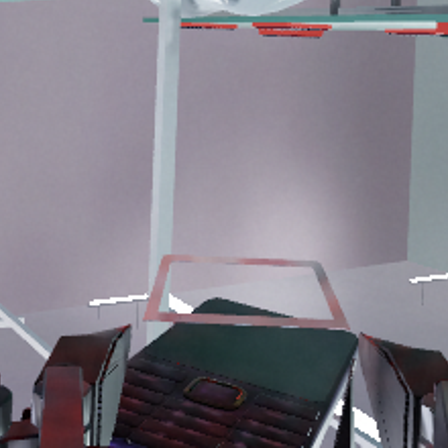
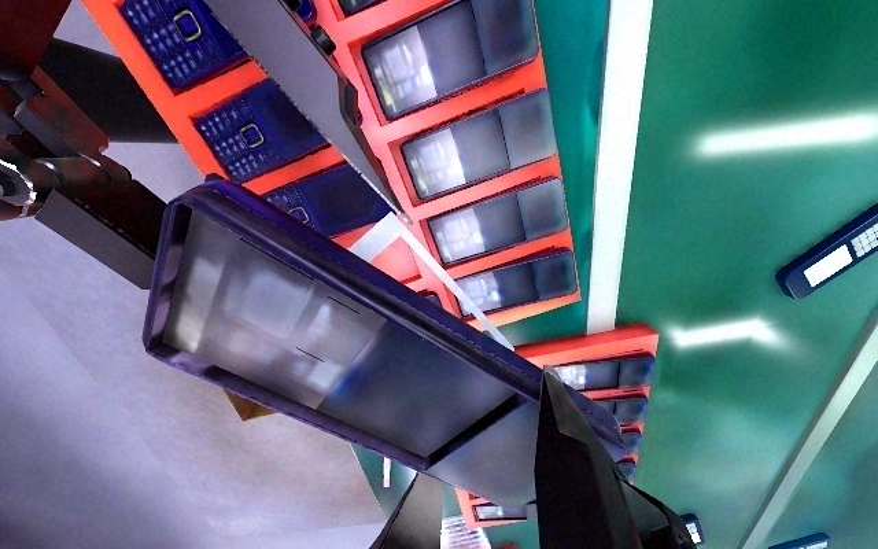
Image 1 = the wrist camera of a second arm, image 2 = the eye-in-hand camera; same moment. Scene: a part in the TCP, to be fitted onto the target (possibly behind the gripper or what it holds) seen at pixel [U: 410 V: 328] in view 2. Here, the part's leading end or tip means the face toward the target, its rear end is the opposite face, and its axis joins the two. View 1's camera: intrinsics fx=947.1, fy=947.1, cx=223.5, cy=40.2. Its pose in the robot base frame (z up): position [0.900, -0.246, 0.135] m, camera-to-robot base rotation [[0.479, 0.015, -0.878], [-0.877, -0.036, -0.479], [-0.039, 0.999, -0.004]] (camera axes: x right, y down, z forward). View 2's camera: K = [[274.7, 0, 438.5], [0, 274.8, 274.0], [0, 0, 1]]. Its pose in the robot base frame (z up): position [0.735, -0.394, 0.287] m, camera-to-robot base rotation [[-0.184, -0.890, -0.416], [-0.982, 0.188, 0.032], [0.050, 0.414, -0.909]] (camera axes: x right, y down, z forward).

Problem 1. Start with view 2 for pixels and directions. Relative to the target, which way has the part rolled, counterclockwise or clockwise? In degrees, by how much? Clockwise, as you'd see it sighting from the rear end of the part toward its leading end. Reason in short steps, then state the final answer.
Across its leading end, its midline runs from (189, 255) to (556, 448)
Matched to the target, that would run from (213, 207) to (518, 464)
So it's rolled about 15° counterclockwise
Answer: 15° counterclockwise
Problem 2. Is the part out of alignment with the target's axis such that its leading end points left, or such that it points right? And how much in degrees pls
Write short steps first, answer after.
Leading end at (407, 369)
10 mm back along its center line: (401, 399)
If it were straight, that would be at (404, 396)
The difference has a component of 3.8 px left
At about 3.7 px/mm, that's 3.8 / 3.7 = 1.0 mm
Its rear end leans asin(1.0 / 10) = 6° that way, so its leading end points right
Answer: 6° right
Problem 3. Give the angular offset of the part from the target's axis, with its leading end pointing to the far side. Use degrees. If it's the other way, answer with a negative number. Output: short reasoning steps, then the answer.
If it were straight, the part would be seen about 44° from end-on
It's seen about 50° from end-on
Its rear end leans 50 - 44 = 6° to the far side, so its leading end points to the near side
Answer: -6
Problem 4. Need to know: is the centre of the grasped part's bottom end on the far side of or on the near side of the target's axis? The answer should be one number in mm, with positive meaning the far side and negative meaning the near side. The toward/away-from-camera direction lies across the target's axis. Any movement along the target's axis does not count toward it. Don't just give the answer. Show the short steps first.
View 2: leading end at (407, 369), target at (410, 328)
View 1: leading end at (239, 364), target at (243, 286)
Let g be the gap along the axis, d the offset away from view 2's camera, and s the offset to the right in view 2
s ≈ -0.1 mm
In view 2 it looks 12.5 mm out along the axis: 0.58 g + 0.81 d = 12.5
In view 1 it looks 20.5 mm out along the axis: 0.97 g - 0.17 d - 0.18 s = 20.5
Solving: g = 21.2 mm, d = 0.3 mm
Answer: 0.3
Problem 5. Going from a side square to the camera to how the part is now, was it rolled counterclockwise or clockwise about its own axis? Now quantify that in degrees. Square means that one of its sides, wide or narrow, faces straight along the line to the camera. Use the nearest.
24° clockwise
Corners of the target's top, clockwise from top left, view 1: (162, 253), (320, 259), (351, 330), (141, 322)
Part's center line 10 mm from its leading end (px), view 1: (233, 400)
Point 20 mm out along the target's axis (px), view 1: (240, 360)
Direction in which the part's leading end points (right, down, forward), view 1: [0.18, -0.98, 0.00]
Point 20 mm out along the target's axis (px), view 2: (407, 366)
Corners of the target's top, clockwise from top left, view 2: (287, 302), (391, 210), (518, 350), (424, 410)
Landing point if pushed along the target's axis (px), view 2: (410, 328)
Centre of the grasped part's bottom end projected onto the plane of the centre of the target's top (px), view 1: (242, 286)
